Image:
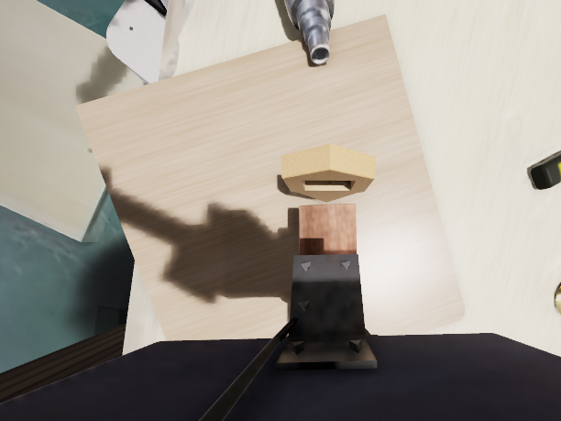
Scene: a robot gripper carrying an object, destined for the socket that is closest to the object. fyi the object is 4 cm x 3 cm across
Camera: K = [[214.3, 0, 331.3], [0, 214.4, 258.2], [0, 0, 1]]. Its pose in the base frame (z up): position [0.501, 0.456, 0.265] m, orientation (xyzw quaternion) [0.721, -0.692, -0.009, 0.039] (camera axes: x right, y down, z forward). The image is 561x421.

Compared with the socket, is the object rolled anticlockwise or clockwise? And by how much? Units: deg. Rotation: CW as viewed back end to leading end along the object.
7.6° anticlockwise
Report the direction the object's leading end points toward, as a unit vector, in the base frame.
[0.99, 0.05, -0.11]
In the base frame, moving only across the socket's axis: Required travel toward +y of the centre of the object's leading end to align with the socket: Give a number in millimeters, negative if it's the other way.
0
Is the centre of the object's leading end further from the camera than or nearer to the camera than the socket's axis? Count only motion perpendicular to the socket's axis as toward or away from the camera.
Nearer
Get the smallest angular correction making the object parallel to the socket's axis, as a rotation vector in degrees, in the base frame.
[0, -6, 0]
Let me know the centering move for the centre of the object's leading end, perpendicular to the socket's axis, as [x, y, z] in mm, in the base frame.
[0.0, 0.3, -12.8]
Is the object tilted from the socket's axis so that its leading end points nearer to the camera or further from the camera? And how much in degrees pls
6.2° further
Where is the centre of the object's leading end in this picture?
x=329, y=209
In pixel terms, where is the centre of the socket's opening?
x=328, y=186
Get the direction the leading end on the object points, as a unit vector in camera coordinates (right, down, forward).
[-0.01, -1.00, 0.04]
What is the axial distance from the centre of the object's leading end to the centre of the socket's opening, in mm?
21
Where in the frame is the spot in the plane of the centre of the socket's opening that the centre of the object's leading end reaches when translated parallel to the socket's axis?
x=329, y=181
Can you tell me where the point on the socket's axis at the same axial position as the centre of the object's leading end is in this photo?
x=328, y=212
